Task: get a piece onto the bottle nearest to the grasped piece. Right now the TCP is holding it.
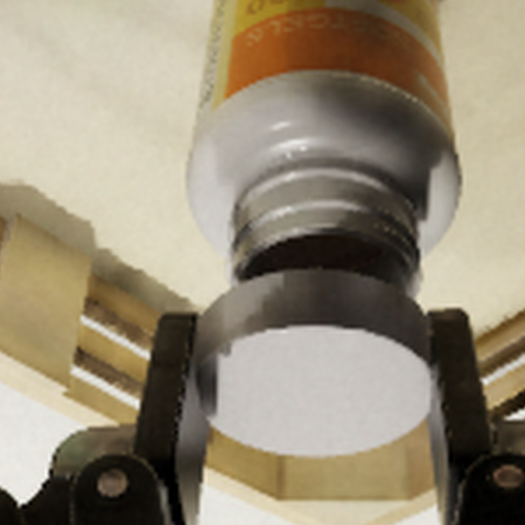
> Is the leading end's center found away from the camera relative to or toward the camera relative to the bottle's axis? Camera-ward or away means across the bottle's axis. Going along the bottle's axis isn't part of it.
toward
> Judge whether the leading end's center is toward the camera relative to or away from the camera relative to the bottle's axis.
toward
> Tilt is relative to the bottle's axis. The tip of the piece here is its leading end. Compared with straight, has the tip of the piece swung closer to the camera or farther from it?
closer
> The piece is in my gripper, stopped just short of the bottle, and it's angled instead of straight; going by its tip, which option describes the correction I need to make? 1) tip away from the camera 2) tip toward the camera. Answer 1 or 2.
1
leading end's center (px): (314, 343)
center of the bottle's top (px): (323, 292)
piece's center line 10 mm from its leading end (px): (314, 393)
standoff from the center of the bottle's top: 18.4 mm
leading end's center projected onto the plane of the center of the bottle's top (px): (314, 264)
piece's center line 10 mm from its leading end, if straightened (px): (314, 391)
